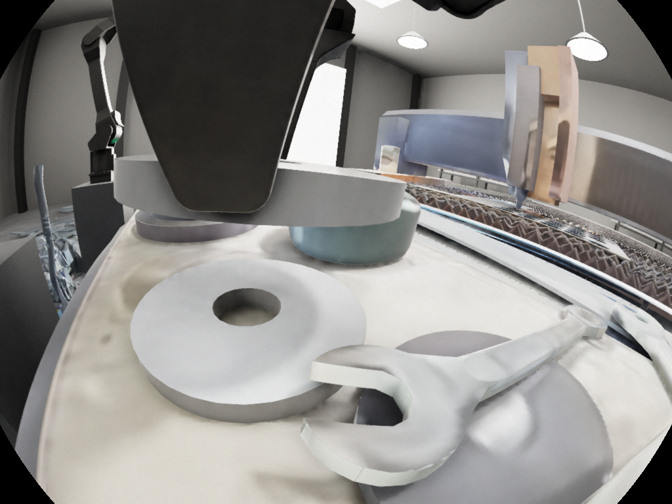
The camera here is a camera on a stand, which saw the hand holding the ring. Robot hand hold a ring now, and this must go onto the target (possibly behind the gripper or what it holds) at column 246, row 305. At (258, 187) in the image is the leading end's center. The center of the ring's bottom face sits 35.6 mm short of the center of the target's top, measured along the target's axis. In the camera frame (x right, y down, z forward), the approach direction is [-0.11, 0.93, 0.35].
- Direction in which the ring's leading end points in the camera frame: [-0.16, 0.93, 0.33]
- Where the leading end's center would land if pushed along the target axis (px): (258, 303)
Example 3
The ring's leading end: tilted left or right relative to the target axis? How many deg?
Left, 3°
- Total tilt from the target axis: 3°
